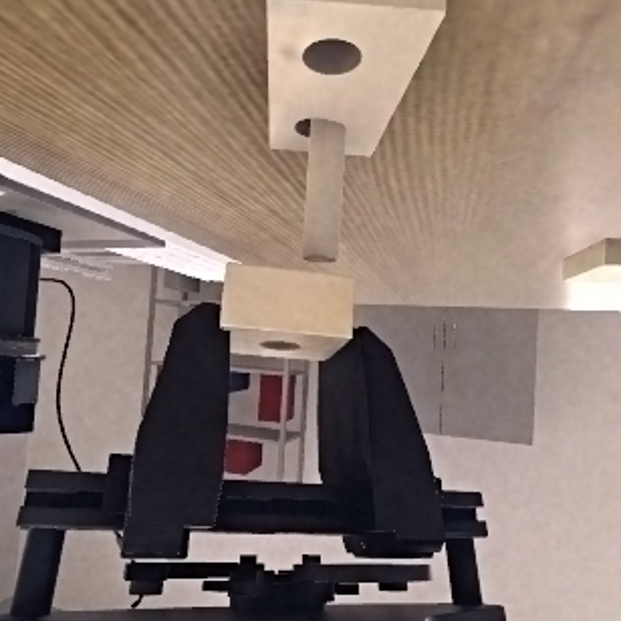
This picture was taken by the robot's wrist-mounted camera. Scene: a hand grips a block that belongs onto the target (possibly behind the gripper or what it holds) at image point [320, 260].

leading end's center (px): (283, 288)
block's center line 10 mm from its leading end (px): (280, 326)
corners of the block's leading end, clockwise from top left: (224, 260), (356, 275), (328, 310), (223, 299)
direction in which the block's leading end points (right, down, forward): [0.06, -0.97, 0.25]
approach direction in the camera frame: [0.06, -1.00, 0.04]
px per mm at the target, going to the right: 4.0
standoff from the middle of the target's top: 7.6 mm
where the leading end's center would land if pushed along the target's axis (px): (285, 259)

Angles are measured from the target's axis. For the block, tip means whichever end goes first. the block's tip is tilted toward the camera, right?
no

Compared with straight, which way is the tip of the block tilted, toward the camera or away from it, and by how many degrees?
Away from the camera, 12°

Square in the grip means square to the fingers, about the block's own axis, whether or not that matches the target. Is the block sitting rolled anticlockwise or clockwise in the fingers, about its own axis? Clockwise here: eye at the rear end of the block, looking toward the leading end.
anticlockwise

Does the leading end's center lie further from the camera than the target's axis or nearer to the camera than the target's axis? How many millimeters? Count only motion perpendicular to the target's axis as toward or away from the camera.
Hard to tell from this view: probably between 5.0 mm nearer and 7.0 mm further. I'd look again from closer, or from another side.

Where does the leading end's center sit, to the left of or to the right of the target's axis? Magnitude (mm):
8.9 mm left

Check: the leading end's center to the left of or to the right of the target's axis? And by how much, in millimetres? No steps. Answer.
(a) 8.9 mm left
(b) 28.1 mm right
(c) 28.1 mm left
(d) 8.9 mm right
a
